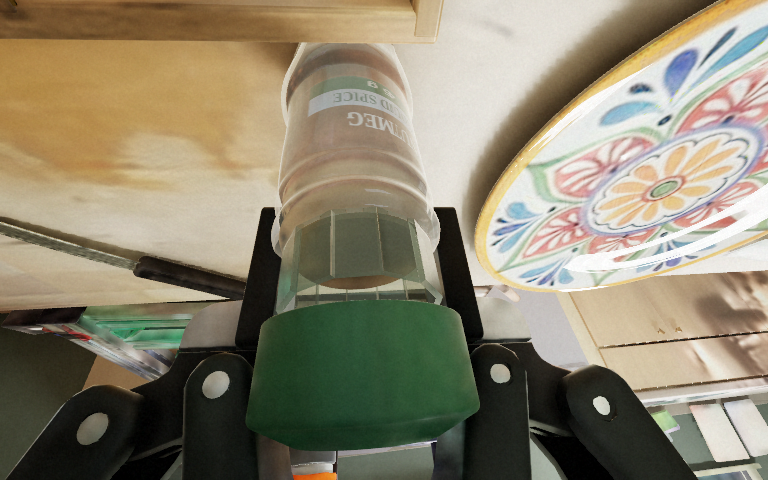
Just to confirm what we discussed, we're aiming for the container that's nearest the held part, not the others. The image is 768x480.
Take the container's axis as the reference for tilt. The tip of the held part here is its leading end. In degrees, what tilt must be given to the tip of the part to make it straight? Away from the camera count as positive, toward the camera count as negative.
+8.4°
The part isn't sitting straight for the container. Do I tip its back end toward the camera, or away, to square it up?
Toward
